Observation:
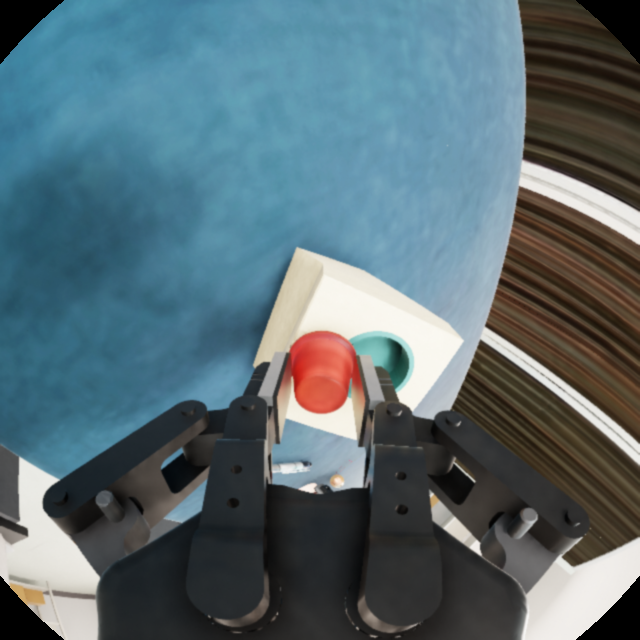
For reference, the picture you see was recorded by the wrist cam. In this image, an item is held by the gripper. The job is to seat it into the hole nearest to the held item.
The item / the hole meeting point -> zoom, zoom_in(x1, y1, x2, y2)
zoom_in(180, 180, 450, 450)
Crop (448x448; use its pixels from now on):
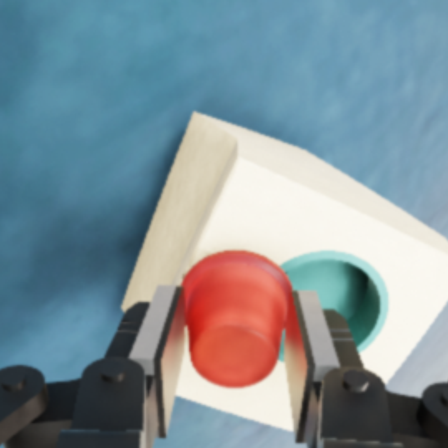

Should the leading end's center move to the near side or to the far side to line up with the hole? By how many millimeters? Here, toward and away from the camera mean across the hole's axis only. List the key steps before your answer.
Leading end at (236, 300), hole at (321, 314)
Gap along the axis ≈ 1.8 mm
Pushed straight in, it lands at (236, 297)
Its miss has a component of 29.1 px to the near side
Scale that way ≈ 2.79 px/mm
Offset = 29.1 / 2.79 = 10.4 mm
Answer: far side, 10.4 mm
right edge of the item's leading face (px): (293, 293)
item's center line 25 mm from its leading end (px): (234, 356)
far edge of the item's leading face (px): (245, 345)
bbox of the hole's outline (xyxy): [259, 259, 380, 361]
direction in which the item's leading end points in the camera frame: [0.03, -0.42, 0.91]
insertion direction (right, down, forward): [0.01, -0.40, 0.92]
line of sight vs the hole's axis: 35°
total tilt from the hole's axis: 2°
